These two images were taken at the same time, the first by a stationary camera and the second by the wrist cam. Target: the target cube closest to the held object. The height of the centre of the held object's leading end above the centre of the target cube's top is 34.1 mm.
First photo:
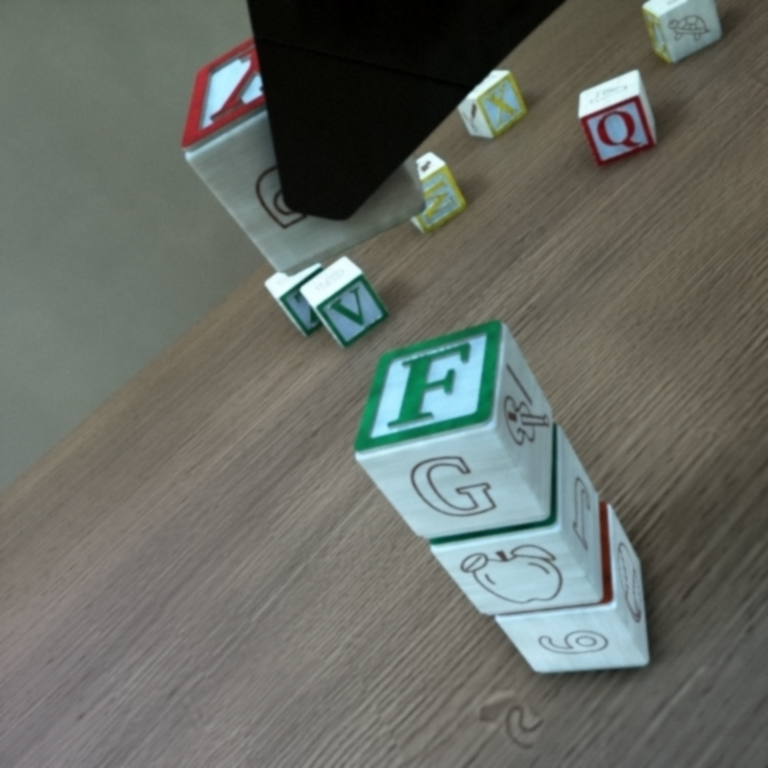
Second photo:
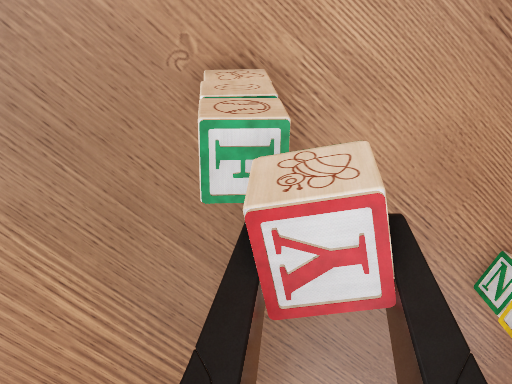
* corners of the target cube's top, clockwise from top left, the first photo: (380, 354), (501, 317), (489, 420), (351, 452)

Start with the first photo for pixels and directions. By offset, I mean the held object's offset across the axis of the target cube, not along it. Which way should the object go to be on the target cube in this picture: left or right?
left

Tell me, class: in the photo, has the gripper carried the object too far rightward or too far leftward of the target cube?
It has carried it too far rightward.

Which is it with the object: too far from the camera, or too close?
Too far from the camera, 16.1 mm.

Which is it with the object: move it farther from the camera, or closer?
Move it closer to the camera, 16.1 mm.
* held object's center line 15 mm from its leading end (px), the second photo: (320, 226)
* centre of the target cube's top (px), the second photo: (244, 162)
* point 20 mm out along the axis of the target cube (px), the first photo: (379, 307)

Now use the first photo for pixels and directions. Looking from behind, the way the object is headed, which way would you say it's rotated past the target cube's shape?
Counterclockwise.

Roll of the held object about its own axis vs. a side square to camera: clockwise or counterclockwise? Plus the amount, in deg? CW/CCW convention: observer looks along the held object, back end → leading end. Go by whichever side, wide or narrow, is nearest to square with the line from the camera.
15° clockwise
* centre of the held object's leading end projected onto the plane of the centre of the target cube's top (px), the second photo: (297, 155)
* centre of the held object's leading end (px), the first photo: (350, 201)
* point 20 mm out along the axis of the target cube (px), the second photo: (249, 186)
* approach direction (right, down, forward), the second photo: [-0.09, -0.40, 0.91]
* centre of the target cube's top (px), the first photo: (428, 383)
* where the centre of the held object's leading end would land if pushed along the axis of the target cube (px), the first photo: (430, 331)
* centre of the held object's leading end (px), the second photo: (317, 198)
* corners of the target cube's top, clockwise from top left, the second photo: (198, 119), (290, 119), (287, 202), (201, 204)

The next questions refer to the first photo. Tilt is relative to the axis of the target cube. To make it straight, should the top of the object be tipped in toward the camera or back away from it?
It should be tipped 10 degrees back away from the camera.
